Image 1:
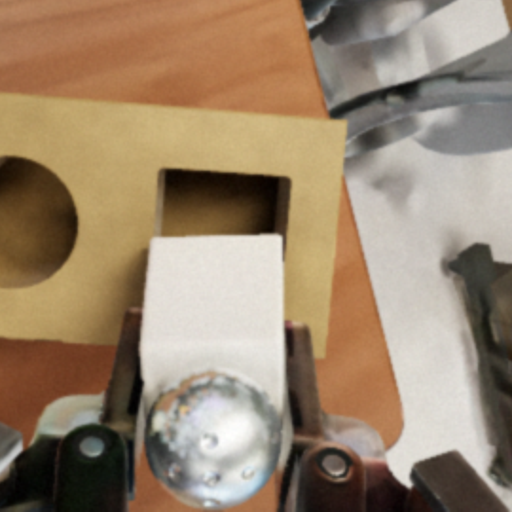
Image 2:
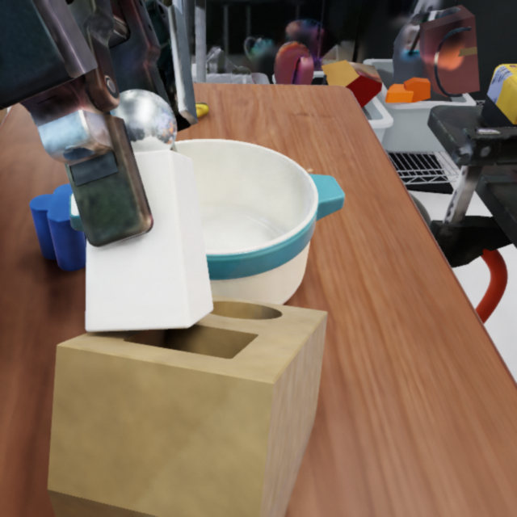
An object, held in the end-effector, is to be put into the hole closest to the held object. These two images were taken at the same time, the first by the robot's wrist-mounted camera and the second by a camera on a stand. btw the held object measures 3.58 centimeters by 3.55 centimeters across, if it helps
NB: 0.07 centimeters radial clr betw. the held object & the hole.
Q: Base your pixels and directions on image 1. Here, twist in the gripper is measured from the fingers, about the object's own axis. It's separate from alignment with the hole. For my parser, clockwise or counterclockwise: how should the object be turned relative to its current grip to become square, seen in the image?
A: clockwise
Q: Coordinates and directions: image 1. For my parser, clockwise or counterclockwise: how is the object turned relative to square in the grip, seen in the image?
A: counterclockwise
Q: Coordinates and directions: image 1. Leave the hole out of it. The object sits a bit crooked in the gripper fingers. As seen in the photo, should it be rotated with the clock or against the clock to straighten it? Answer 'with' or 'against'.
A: with
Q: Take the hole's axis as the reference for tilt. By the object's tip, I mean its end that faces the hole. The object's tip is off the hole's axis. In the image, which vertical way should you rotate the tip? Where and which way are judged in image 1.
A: Down
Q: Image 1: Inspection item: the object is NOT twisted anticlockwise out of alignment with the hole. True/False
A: False
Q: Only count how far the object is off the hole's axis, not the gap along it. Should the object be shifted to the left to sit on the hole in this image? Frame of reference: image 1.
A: No
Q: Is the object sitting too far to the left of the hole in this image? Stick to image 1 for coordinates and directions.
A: Yes
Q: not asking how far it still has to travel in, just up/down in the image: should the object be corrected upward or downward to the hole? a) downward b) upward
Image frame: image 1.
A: b
